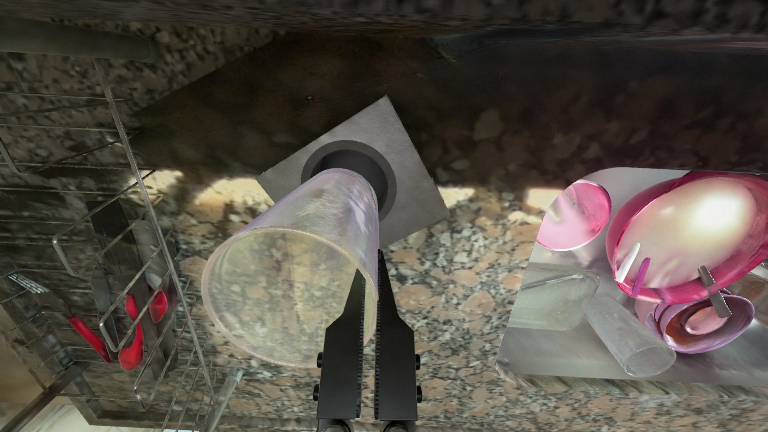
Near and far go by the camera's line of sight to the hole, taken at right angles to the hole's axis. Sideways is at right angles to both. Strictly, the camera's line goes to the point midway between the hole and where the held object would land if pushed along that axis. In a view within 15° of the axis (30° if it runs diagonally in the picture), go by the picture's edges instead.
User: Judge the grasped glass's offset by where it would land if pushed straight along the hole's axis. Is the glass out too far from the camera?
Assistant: Yes
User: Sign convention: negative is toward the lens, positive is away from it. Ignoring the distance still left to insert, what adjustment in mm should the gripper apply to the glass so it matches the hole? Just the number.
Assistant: -7.7
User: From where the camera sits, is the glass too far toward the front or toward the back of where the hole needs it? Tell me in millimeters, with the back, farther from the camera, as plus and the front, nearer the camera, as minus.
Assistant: +7.7 mm
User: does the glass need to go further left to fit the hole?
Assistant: no
